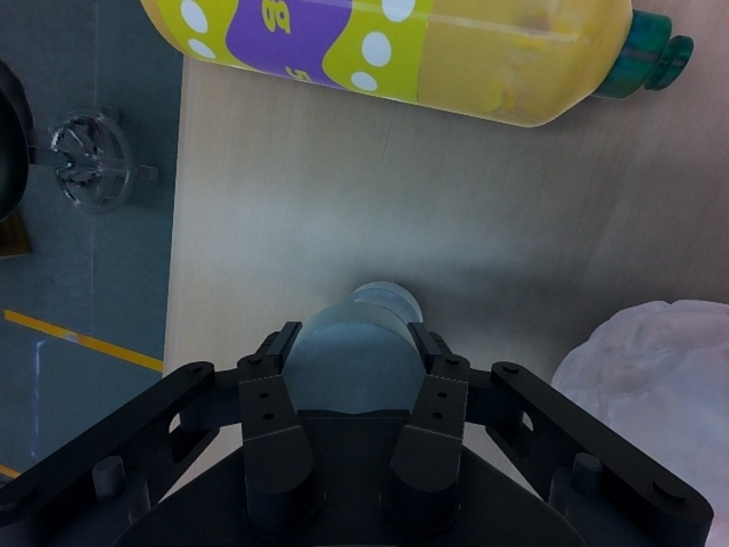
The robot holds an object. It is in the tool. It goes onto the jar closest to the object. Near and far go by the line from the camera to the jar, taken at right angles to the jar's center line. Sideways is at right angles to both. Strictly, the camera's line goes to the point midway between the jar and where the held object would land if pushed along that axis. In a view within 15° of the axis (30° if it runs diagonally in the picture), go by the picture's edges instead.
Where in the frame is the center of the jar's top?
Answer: [370, 343]
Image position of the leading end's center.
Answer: [354, 360]
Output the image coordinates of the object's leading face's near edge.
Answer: [381, 306]
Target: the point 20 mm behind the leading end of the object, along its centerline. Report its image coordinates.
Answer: [354, 387]
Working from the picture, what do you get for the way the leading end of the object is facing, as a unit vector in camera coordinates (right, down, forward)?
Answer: [-0.02, -0.21, 0.98]
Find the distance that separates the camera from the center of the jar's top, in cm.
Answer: 17.2 cm
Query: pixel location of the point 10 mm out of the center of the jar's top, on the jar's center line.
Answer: [366, 351]
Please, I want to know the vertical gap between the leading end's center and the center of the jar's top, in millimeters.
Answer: 32.3 mm
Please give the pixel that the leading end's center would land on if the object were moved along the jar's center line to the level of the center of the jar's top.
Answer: [369, 333]
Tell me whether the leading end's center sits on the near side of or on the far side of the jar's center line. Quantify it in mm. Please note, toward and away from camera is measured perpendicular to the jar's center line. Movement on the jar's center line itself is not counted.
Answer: near side, 5.0 mm
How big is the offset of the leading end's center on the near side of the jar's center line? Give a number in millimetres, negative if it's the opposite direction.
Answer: 5.0
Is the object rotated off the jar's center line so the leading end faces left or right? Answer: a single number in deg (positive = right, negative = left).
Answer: -13
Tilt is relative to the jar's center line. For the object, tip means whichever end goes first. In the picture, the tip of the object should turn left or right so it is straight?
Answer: right
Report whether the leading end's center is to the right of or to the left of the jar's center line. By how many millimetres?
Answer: left, 2.7 mm
